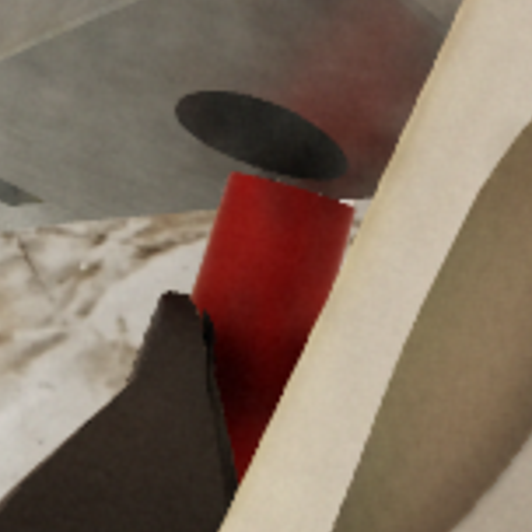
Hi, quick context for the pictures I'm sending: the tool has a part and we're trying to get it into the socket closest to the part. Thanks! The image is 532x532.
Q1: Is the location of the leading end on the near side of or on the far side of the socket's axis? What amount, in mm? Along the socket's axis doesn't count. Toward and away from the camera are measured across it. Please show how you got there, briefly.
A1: Leading end at x=293, y=190, socket at x=260, y=137
Gap along the axis ≈ 3.3 mm
Pushed straight in, it lands at x=302, y=165
Its miss has a component of 12.3 px to the far side
Scale that way ≈ 3.02 px/mm
Offset = 12.3 / 3.02 = 4.1 mm
Answer: far side, 4.1 mm
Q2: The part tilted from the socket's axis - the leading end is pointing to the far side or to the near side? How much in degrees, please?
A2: near side, 15°
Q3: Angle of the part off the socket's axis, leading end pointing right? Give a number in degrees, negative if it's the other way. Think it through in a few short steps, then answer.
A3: Leading end at x=293, y=190
20 mm back along its center line: x=245, y=352
If it were straight, that would be at x=235, y=347
The difference has a component of 12.3 px right
At about 8.64 px/mm, that's 12.3 / 8.64 = 1.4 mm
Its rear end leans asin(1.4 / 20) = 4° that way, so its leading end points left
Answer: -4
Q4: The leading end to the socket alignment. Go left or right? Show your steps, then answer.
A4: Leading end at x=293, y=190, socket at x=260, y=137
Gap along the axis ≈ 3.3 mm
Pushed straight in, it lands at x=302, y=165
Its miss has a component of 48.7 px right
Scale that way ≈ 8.61 px/mm
Offset = 48.7 / 8.61 = 5.7 mm
Answer: left
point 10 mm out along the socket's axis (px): x=231, y=215
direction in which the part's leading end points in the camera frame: [0.28, -0.95, -0.14]
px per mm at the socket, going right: 8.7
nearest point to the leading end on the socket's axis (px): x=251, y=162
